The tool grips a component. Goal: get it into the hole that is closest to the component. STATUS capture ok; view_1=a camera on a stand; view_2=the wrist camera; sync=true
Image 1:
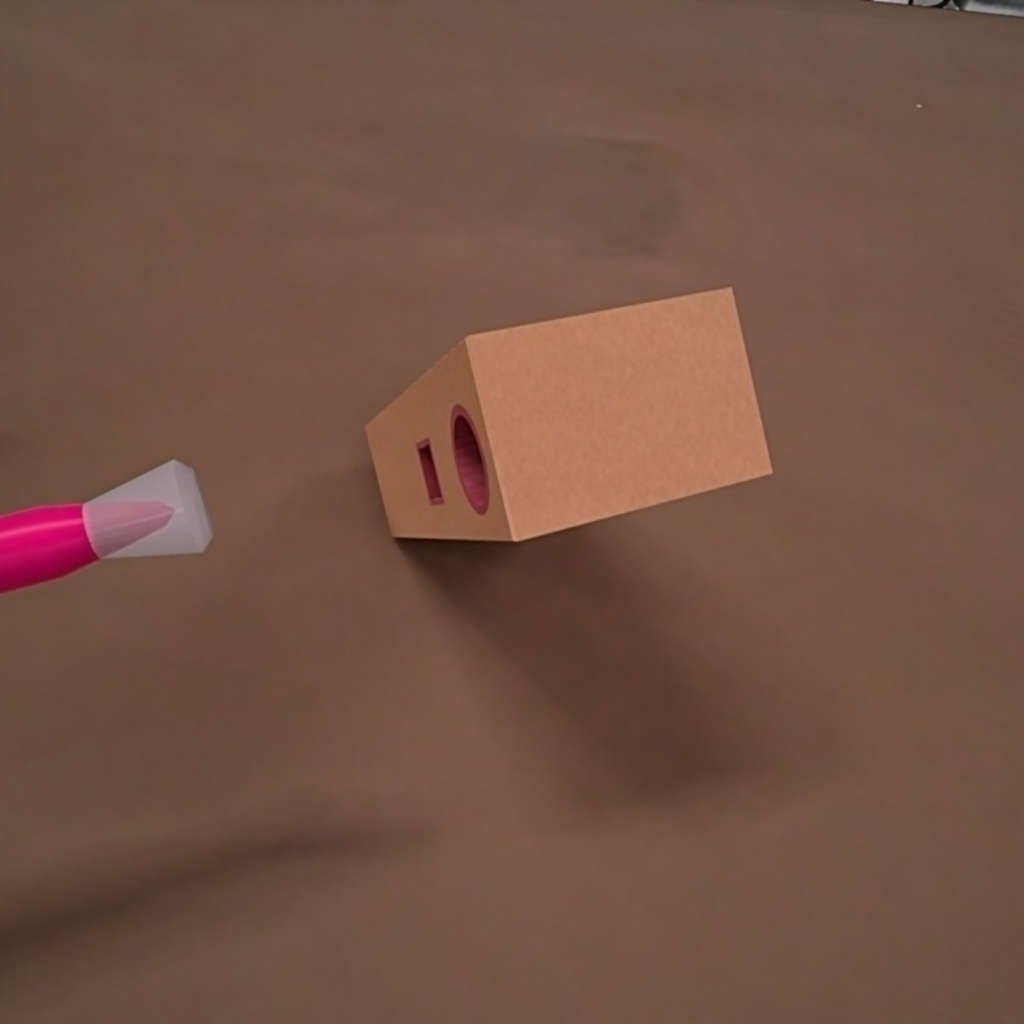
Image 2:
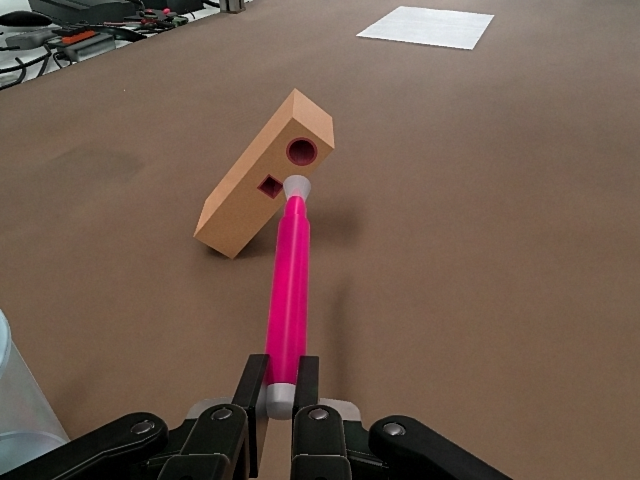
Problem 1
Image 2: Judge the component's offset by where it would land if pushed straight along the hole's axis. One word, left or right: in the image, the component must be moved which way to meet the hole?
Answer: right

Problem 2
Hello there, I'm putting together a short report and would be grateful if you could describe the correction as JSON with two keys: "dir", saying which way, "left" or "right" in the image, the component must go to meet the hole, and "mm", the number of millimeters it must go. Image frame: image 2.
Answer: {"dir": "right", "mm": 1.7}

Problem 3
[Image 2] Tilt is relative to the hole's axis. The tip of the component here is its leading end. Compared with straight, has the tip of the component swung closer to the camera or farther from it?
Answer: closer

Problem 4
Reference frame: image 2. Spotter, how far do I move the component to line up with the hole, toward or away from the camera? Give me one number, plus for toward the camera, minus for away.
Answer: -2.4 mm

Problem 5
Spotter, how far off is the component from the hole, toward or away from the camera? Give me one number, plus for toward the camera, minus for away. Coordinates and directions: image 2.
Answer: +2.4 mm
